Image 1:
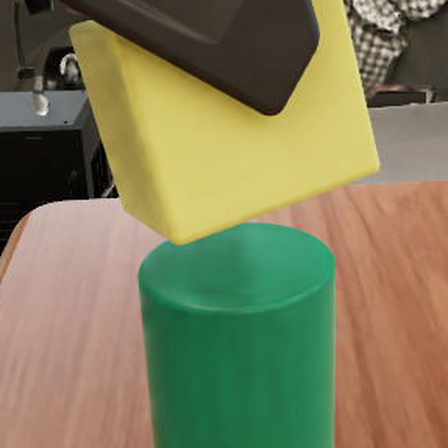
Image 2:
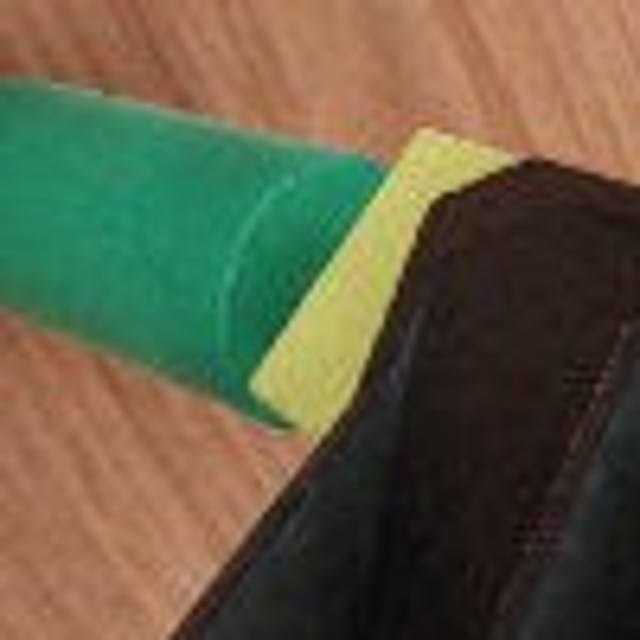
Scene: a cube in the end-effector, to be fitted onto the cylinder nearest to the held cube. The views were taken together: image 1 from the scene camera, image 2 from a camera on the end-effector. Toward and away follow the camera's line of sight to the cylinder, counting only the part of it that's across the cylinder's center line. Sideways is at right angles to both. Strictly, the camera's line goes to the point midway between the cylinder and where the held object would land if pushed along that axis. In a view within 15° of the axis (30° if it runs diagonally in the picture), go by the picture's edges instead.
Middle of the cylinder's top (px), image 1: (238, 260)
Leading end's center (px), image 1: (247, 194)
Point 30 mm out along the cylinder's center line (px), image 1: (228, 65)
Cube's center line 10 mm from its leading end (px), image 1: (228, 128)
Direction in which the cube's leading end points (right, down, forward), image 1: [0.23, 0.94, 0.25]
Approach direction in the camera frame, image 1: [-0.01, 0.93, 0.37]
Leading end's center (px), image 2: (432, 321)
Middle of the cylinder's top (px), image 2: (335, 293)
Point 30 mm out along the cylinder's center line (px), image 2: (557, 367)
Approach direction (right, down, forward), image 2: [-0.75, -0.10, 0.65]
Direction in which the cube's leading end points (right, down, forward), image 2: [-0.55, -0.10, 0.83]
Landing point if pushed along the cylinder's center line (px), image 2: (353, 296)
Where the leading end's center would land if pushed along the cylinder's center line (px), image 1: (250, 265)
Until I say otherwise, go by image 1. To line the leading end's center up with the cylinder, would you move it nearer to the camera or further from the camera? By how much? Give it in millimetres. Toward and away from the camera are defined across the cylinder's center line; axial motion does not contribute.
2.1 mm further
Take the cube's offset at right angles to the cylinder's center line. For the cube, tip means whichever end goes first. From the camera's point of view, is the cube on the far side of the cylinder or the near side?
The near side
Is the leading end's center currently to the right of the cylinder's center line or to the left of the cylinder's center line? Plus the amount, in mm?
1.9 mm right
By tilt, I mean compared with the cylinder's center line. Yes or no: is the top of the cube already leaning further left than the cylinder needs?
yes
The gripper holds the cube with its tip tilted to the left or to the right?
The tip is tilted to the right.
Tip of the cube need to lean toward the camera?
No
